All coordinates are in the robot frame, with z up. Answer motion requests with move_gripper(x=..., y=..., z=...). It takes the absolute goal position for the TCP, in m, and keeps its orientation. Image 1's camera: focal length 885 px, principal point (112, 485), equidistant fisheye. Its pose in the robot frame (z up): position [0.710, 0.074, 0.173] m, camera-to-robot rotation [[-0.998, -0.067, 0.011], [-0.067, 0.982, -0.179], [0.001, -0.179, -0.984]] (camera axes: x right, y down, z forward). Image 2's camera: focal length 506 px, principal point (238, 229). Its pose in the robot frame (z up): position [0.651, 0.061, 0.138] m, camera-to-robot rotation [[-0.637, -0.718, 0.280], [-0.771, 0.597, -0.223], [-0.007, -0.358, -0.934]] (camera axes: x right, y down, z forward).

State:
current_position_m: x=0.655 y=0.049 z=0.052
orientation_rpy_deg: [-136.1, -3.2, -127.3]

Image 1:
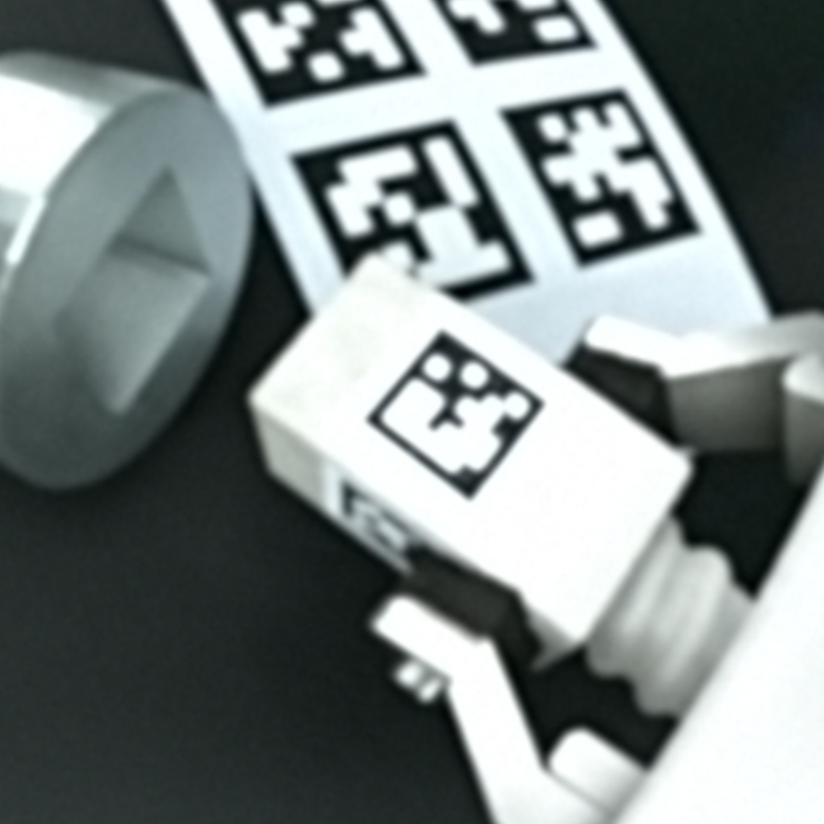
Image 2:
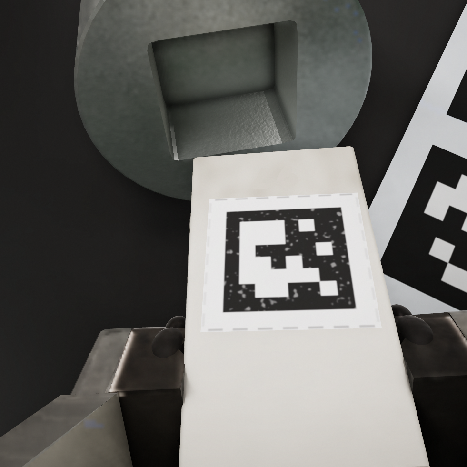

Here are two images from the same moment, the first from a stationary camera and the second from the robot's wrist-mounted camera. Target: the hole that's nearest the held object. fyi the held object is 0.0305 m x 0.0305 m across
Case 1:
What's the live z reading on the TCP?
0.052 m
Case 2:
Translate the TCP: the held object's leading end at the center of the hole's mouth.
move_gripper(x=0.684, y=0.038, z=0.048)
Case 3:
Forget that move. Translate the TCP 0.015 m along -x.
move_gripper(x=0.640, y=0.049, z=0.052)
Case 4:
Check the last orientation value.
[-136.1, -3.2, -127.3]
